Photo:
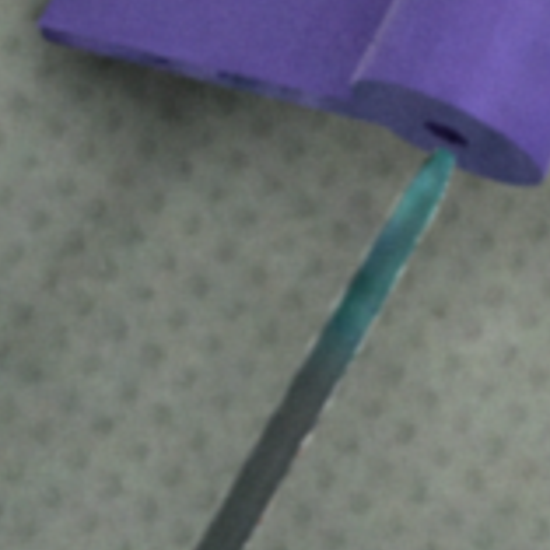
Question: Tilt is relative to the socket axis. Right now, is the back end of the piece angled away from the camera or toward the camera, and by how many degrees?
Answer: Toward the camera, 5 degrees

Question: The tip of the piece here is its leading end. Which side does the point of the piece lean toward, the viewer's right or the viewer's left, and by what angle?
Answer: The viewer's right, 3°

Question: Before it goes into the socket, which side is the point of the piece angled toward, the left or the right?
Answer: It's angled toward the right.

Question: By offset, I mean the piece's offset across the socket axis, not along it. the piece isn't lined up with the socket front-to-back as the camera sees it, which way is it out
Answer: forward, toward the camera

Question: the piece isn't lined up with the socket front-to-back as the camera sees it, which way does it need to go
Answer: back, away from the camera

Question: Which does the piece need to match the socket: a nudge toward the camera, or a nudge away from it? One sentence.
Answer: It needs a nudge away from the camera.

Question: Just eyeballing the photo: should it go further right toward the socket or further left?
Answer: It should go further left.
